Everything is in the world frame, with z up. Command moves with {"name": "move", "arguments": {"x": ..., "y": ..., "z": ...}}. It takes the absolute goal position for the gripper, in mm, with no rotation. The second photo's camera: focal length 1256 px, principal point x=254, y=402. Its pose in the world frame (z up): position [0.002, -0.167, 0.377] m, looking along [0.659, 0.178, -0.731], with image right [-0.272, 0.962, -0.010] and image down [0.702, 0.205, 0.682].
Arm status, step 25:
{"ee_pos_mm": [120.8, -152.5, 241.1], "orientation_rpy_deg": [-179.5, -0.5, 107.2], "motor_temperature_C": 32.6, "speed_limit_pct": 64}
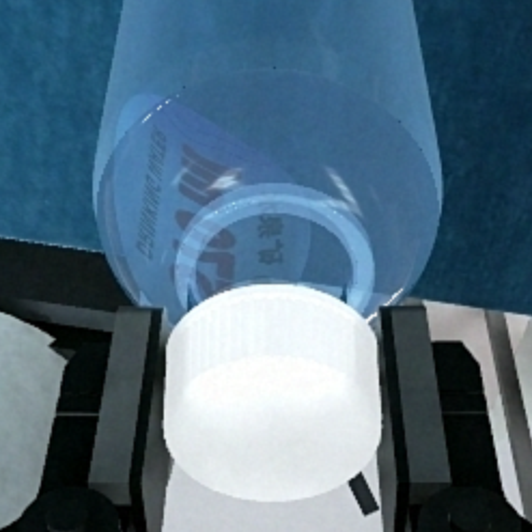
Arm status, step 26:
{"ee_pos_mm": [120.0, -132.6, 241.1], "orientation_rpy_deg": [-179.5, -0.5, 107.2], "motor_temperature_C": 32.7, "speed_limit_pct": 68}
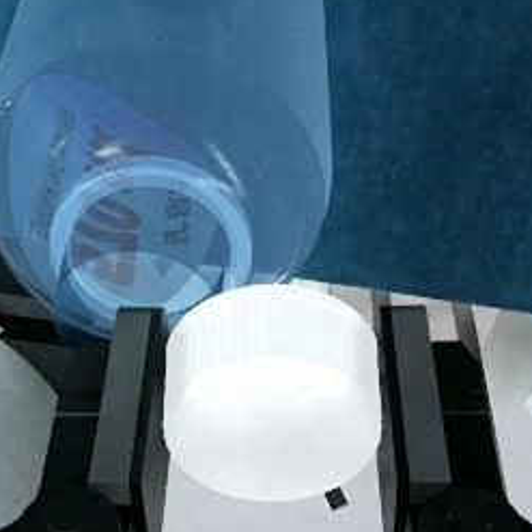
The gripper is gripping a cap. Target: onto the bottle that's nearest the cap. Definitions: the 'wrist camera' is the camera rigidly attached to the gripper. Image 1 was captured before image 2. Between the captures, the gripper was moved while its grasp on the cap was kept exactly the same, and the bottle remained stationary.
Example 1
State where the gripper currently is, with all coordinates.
[120.0, -132.6, 241.1]
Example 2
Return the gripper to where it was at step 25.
{"name": "move", "arguments": {"x": 120.8, "y": -152.5, "z": 241.1}}
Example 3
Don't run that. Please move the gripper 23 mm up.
{"name": "move", "arguments": {"x": 120.0, "y": -132.6, "z": 264.1}}
